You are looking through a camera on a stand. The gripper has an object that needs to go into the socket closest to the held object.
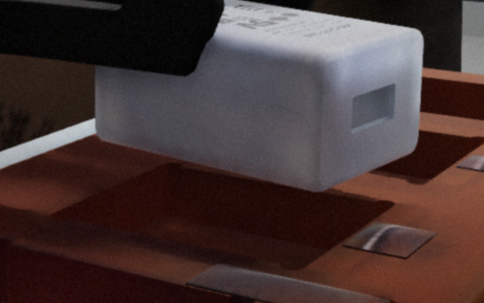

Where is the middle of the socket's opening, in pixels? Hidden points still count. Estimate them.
(225, 209)

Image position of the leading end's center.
(257, 148)

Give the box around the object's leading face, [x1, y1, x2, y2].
[97, 109, 419, 197]

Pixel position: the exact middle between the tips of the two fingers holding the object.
(261, 24)

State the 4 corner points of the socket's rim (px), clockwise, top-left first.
(43, 216), (168, 161), (400, 202), (299, 272)

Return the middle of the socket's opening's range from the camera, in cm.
21.6 cm

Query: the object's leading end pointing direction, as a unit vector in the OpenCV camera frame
[-0.01, 0.98, 0.19]

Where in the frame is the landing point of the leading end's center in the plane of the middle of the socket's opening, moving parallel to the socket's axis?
(256, 194)

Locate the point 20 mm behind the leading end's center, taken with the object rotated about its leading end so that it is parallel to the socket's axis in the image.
(259, 35)

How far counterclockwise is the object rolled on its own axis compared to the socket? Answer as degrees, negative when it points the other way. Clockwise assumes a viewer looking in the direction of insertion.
-8

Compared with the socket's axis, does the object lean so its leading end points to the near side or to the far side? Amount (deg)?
0°

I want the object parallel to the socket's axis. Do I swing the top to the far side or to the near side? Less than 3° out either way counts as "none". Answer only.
none

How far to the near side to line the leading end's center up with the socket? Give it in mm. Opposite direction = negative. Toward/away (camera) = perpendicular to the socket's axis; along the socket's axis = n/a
8.9

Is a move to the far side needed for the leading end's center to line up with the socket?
no

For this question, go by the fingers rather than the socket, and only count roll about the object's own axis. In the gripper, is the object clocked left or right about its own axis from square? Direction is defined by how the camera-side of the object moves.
left
